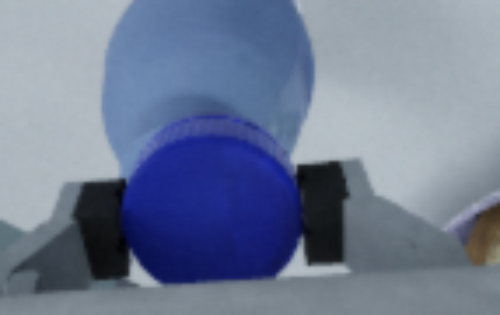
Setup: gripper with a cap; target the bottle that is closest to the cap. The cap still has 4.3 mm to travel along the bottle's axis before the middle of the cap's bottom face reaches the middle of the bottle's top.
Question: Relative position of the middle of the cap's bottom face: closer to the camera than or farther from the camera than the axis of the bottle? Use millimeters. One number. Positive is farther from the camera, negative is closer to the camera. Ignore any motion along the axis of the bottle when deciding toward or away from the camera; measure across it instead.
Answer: -2.1
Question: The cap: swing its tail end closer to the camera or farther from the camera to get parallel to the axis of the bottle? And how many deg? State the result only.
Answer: farther, 11 deg
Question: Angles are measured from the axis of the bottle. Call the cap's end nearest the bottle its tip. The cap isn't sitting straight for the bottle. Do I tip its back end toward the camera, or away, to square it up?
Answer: Away
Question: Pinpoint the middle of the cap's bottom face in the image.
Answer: (213,191)
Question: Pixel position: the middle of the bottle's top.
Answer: (186,185)
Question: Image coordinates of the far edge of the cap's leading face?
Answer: (201,265)
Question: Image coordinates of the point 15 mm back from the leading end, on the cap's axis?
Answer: (210,216)
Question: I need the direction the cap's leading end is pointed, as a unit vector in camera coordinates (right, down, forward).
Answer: [0.08, -0.30, 0.95]
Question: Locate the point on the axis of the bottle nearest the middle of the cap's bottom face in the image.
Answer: (185,194)
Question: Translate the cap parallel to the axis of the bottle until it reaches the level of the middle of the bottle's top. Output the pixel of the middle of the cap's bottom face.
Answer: (214,182)
